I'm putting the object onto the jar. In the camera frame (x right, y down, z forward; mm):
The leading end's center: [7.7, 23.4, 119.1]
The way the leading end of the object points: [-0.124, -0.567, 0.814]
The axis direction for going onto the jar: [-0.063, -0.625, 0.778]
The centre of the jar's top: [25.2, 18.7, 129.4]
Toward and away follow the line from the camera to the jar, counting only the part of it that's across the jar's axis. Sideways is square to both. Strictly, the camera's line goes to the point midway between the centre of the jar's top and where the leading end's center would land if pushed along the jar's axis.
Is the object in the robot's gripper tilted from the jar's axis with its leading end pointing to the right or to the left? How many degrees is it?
Left, 4°
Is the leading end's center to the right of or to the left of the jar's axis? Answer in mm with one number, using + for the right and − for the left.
-17.1
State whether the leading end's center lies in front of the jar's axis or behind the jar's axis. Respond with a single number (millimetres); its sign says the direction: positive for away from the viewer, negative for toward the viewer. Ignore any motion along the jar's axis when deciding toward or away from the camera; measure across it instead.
-6.7
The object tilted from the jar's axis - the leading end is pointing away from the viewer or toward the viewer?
Away
